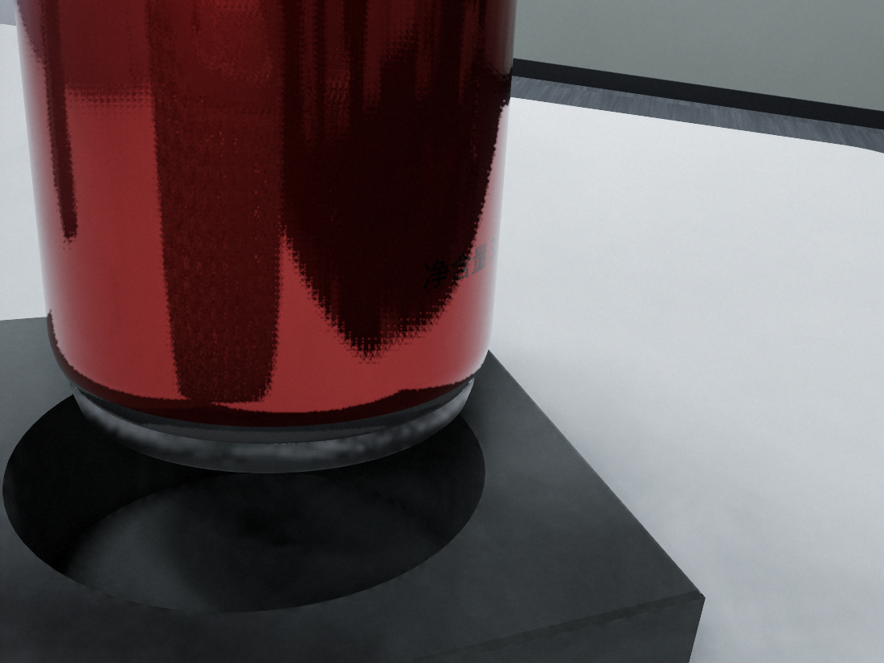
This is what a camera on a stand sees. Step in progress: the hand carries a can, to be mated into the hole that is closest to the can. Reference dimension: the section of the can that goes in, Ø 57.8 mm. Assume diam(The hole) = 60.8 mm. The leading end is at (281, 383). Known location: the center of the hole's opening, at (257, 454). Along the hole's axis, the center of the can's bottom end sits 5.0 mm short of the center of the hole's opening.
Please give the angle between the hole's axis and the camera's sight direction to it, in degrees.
56.7 degrees
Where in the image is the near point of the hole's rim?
(255, 611)
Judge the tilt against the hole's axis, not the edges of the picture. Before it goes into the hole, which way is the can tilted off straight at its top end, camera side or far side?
Far side
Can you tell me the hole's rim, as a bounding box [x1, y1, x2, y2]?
[2, 349, 483, 612]
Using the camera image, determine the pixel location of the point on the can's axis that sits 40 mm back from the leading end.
(278, 91)
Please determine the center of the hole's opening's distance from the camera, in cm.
13.7 cm
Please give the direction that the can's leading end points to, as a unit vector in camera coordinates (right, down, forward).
[-0.08, 0.92, 0.38]
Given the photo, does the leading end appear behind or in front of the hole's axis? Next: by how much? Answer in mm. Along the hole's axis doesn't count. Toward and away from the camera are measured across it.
Behind, 10.3 mm
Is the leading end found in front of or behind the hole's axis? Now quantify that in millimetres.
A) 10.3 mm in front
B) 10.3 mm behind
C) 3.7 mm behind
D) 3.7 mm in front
B
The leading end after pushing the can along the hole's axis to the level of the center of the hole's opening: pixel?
(281, 414)
